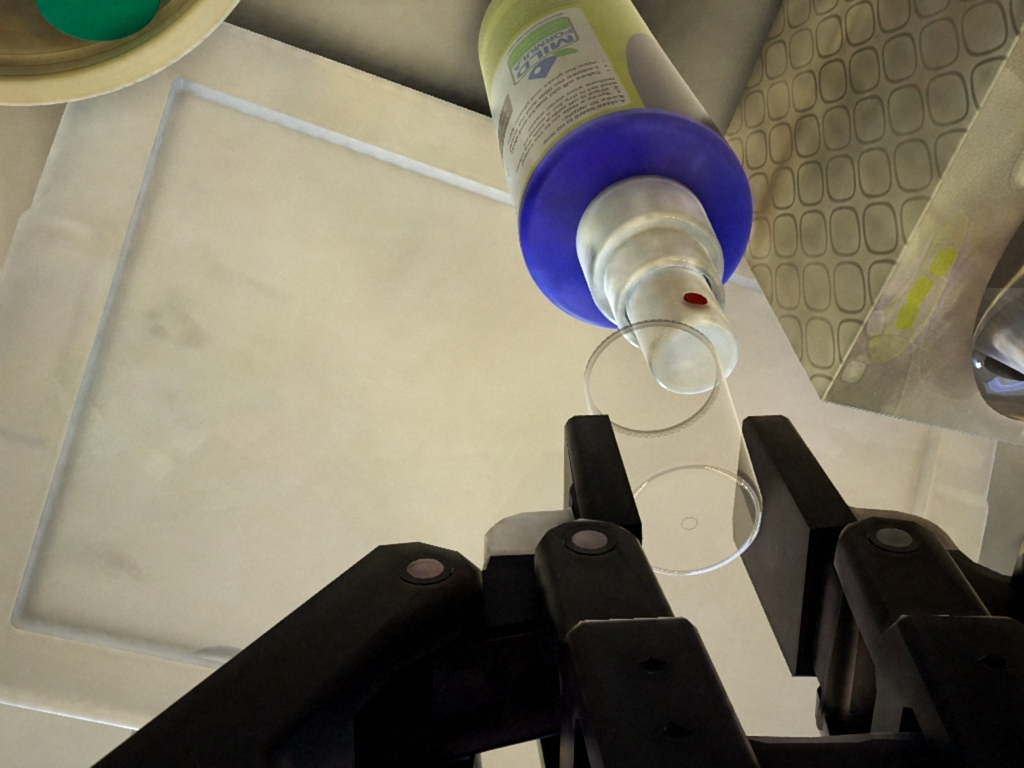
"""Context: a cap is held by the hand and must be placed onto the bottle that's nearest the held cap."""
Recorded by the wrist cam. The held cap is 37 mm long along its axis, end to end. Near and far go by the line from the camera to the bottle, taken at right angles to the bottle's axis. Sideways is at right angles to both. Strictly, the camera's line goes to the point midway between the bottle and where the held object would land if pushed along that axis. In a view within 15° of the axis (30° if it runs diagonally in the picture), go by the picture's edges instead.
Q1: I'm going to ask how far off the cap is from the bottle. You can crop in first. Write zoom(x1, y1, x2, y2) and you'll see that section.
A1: zoom(490, 250, 800, 560)
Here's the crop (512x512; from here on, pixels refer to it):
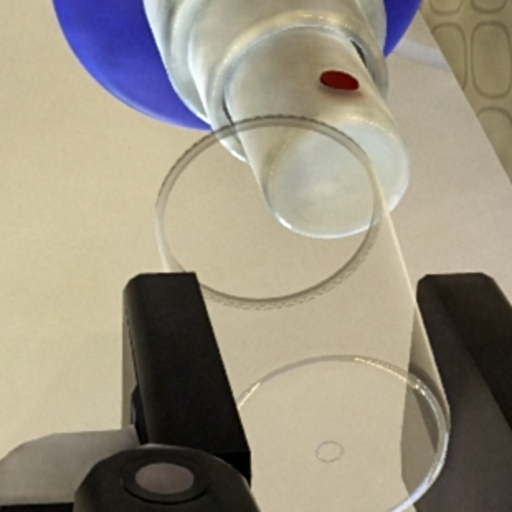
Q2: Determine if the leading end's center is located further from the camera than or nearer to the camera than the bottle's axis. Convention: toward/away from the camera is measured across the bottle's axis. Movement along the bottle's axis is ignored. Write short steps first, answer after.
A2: Leading end at (268, 212), bottle at (338, 179)
Gap along the axis ≈ 9.3 mm
Pushed straight on, it lands at (251, 165)
Its miss has a component of 45.6 px nearer to the camera
Scale that way ≈ 7.84 px/mm
Offset = 45.6 / 7.84 = 5.8 mm
So: nearer
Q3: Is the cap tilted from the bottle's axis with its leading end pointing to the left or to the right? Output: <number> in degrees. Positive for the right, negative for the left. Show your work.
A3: Leading end at (268, 212)
30 mm back along its center line: (316, 400)
If it were straight, that would be at (335, 398)
The difference has a component of 18.7 px to the left
At about 11.49 px/mm, that's 18.7 / 11.49 = 1.6 mm
Its tail end leans asin(1.6 / 30) = 3° that way, so its leading end points to the right
So: 3
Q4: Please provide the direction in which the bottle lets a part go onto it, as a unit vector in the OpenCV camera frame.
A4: [-0.09, -0.54, 0.83]
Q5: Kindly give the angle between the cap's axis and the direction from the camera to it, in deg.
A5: 34
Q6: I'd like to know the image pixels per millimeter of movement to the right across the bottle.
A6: 9.5
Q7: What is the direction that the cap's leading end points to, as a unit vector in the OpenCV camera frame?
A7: [-0.04, -0.55, 0.83]
